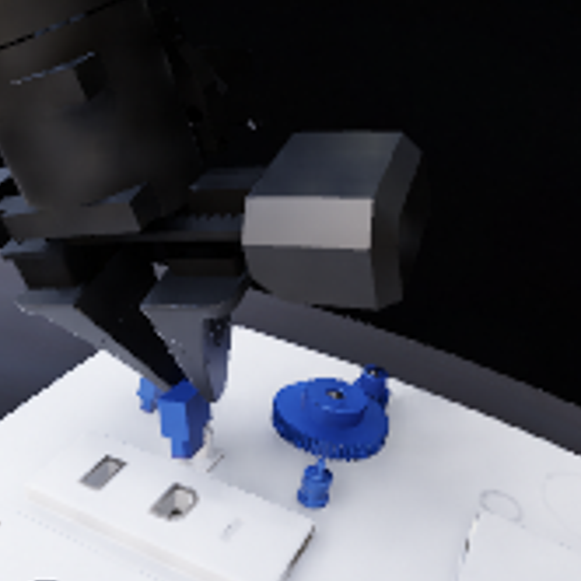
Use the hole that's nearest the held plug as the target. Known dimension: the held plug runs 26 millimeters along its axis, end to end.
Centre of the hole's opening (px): (176, 503)
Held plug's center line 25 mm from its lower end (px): (183, 394)
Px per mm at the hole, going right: 2.4
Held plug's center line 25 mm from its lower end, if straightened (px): (194, 398)
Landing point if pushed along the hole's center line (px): (186, 492)

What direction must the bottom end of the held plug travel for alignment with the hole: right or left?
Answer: Left

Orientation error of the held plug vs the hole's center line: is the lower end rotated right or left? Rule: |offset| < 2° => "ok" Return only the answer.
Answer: Right

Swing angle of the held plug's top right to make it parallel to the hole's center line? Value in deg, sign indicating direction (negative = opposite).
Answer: +10

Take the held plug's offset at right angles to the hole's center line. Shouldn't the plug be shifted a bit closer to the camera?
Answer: Yes

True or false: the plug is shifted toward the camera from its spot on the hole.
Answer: False
